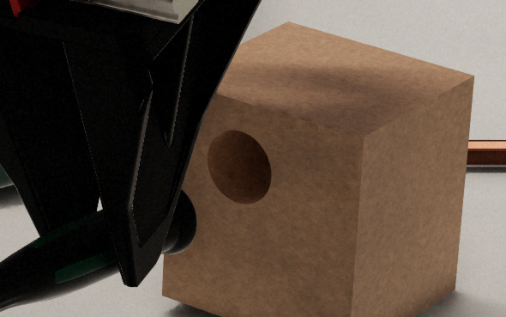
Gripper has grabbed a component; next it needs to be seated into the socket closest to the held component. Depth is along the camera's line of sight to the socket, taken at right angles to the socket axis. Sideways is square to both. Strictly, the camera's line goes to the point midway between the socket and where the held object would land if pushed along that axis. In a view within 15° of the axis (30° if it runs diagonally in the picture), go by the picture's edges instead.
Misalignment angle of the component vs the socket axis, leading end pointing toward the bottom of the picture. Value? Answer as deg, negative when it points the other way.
3
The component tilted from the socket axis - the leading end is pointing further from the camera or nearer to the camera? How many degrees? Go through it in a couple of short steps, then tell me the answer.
If it were straight, the component would be seen about 42° from end-on
It's seen about 39° from end-on
Its rear end leans 42 - 39 = 3° nearer to the camera, so its leading end points further from the camera
=> 3° further
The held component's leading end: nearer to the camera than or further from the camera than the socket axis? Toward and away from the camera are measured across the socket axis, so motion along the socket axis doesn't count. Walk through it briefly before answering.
Leading end at (169, 215), socket at (239, 167)
Gap along the axis ≈ 27.3 mm
Pushed straight in, it lands at (230, 182)
Its miss has a component of 14.6 px further from the camera
Scale that way ≈ 2.92 px/mm
Offset = 14.6 / 2.92 = 5.0 mm
=> Further
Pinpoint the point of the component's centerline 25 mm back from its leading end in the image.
(111, 240)
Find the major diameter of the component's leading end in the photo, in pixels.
74
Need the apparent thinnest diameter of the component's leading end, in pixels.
58
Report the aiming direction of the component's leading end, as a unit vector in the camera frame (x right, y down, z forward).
[0.53, -0.23, 0.81]
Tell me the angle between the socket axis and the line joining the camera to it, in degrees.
40
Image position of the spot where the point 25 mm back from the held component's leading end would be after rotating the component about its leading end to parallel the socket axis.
(110, 247)
